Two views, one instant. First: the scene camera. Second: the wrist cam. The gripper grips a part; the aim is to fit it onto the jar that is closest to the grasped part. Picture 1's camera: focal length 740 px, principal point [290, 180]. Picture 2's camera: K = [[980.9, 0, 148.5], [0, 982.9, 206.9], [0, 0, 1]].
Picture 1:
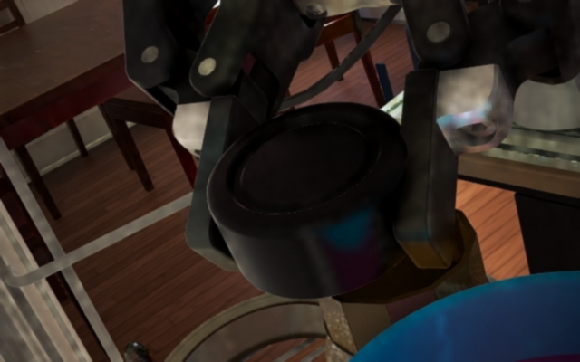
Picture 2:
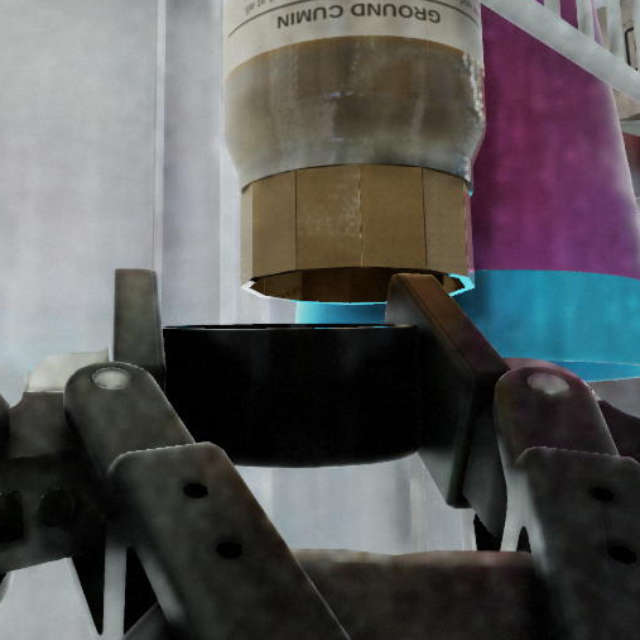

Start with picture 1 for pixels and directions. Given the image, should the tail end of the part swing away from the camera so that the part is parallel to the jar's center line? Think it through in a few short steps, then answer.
If it were straight, the part would be seen about 58° from end-on
It's seen about 50° from end-on
Its tail end leans 58 - 50 = 8° toward the camera, so its leading end points away from the camera
Final answer: Yes
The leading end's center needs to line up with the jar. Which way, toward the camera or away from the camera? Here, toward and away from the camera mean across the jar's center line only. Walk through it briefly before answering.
Picture 1: leading end at [328, 225], jar at [389, 247]
Picture 2: leading end at [280, 325], jar at [356, 288]
Let g be the gap along the axis, d the offset away from picture 1's camera, and s the offset to the right in picture 1
s ≈ -11.5 mm
In picture 1 it looks 8.3 mm out along the axis: 0.82 g + 0.57 d + 0.02 s = 8.3
In picture 2 it looks 6.0 mm out along the axis: 0.99 g - 0.15 d - 0.03 s = 6.0
Solving: g = 6.6 mm, d = 5.5 mm
Final answer: Toward
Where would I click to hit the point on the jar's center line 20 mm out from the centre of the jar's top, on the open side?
[366, 170]
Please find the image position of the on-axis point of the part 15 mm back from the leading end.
[308, 174]
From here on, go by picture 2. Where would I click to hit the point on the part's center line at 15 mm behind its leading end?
[282, 419]
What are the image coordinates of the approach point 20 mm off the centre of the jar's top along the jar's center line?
[359, 411]
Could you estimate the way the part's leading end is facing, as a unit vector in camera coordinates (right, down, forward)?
[-0.01, -0.99, 0.10]
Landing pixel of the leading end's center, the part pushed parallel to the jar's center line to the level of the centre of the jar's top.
[280, 286]
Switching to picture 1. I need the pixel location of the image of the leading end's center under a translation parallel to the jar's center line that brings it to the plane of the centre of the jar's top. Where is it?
[335, 249]
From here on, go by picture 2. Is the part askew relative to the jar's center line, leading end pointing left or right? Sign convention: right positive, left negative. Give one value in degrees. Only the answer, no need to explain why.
-1
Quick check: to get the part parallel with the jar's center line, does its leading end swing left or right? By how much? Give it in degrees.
Right, 1°
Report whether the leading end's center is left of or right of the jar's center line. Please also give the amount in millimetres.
Left, 12.5 mm
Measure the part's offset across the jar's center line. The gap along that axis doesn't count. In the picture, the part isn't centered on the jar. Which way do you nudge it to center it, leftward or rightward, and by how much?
Rightward, 12.5 mm
